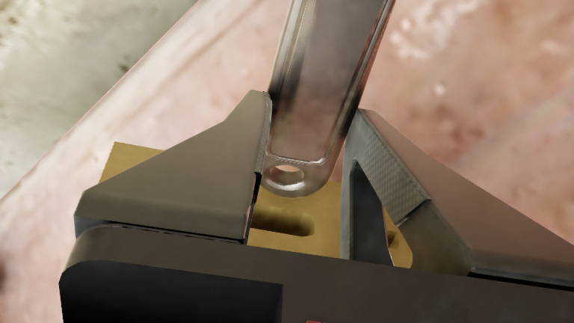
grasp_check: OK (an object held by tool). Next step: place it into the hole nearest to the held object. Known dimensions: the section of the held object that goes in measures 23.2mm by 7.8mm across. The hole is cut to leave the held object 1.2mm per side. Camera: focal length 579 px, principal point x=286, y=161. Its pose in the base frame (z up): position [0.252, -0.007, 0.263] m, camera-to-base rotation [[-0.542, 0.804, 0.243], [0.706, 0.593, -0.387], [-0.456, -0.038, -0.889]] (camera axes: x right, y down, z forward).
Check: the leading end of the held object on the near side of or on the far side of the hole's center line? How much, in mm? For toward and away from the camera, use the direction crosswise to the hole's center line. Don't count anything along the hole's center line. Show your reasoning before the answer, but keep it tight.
Leading end at x=283, y=191, hole at x=275, y=219
Gap along the axis ≈ 11.2 mm
Pushed straight in, it lands at x=276, y=214
Its miss has a component of 5.5 px to the far side
Scale that way ≈ 2.37 px/mm
Offset = 5.5 / 2.37 = 2.3 mm
=> Far side, 2.3 mm

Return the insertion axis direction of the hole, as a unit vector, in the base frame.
[0.84, 0.00, -0.55]

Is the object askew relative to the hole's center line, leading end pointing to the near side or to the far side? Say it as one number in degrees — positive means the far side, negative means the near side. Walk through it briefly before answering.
If it were straight, the object would be seen about 44° from end-on
It's seen about 35° from end-on
Its tail end leans 44 - 35 = 9° to the near side, so its leading end points to the far side
=> 9

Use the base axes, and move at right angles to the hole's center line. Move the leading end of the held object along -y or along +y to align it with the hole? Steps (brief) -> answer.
Move right ≈ 0.0 mm, along [-0.28, 0.85, -0.44]
Move to the far side ≈ -2.3 mm, along [-0.47, -0.52, -0.71]
y: 0.0 × 0.85 + -2.3 × -0.52 = 1.2 mm
=> +y

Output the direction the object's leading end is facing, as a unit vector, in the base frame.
[0.76, -0.08, -0.65]

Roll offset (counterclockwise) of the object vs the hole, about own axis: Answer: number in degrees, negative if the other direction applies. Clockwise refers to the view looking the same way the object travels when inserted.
-1

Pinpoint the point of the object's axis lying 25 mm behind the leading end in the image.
x=299, y=141

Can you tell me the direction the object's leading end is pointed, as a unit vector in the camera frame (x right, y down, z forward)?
[-0.18, 0.59, 0.79]

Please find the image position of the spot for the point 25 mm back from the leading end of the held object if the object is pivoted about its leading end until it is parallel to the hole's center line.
x=302, y=132

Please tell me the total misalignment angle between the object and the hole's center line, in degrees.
9 degrees
